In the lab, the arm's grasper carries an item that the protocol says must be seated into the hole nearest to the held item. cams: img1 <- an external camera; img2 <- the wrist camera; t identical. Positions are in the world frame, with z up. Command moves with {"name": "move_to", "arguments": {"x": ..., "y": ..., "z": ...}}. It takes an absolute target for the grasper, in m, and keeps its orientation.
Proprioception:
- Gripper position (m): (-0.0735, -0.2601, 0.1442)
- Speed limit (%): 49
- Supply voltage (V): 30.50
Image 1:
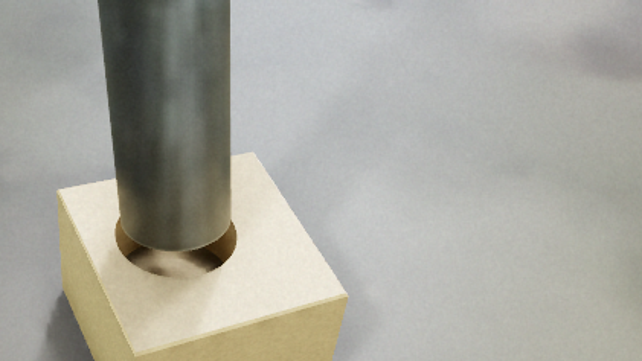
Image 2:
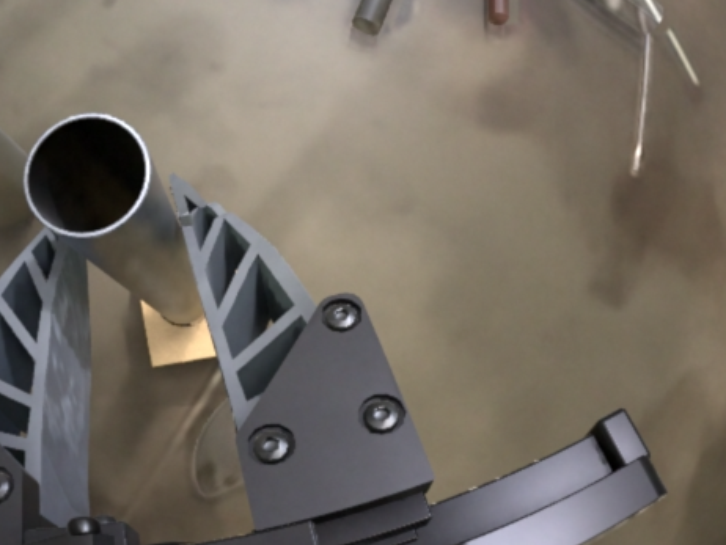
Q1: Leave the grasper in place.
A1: {"name": "move_to", "arguments": {"x": -0.0735, "y": -0.2601, "z": 0.1442}}

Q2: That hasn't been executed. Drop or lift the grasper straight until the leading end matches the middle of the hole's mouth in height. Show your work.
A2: Now at (-0.0735, -0.2601, 0.1442)
Move by (0.0000, 0.0000, -0.0046)
x: -0.0735 + 0.0000 = -0.0735
y: -0.2601 + 0.0000 = -0.2601
z: 0.1442 - 0.0046 = 0.1396
Answer: {"name": "move_to", "arguments": {"x": -0.0735, "y": -0.2601, "z": 0.1396}}
